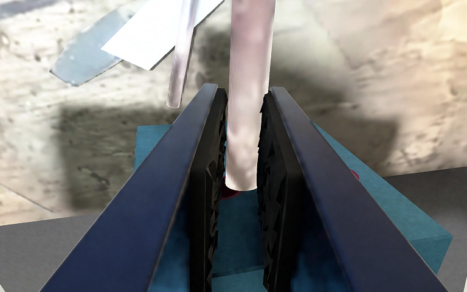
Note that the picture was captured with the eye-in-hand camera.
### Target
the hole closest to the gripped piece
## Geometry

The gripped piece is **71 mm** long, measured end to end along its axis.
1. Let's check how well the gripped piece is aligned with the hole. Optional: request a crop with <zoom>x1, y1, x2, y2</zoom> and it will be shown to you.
<zoom>130, 60, 340, 270</zoom>
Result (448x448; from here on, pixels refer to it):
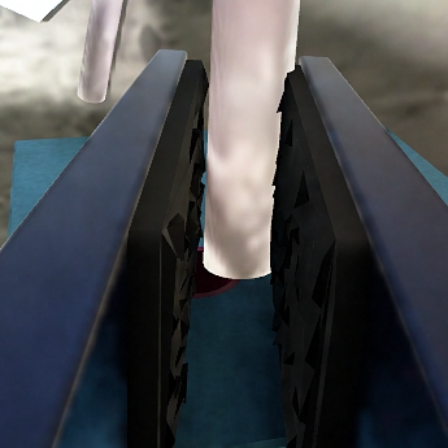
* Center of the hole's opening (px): [194, 271]
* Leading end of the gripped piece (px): [240, 262]
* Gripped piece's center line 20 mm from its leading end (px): [249, 121]
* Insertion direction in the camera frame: [-0.03, 0.90, 0.44]
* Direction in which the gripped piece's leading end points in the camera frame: [-0.04, 0.93, 0.37]
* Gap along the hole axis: 2.4 mm
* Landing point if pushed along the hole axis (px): [240, 277]

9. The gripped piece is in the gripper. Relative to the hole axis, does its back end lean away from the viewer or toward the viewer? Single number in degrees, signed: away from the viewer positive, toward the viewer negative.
4.3

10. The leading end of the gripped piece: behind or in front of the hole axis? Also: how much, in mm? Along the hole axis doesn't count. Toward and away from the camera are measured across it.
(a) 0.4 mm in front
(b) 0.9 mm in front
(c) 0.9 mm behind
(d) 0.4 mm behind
b

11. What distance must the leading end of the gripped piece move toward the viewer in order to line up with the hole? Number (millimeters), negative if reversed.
-0.9
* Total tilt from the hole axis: 4.3°
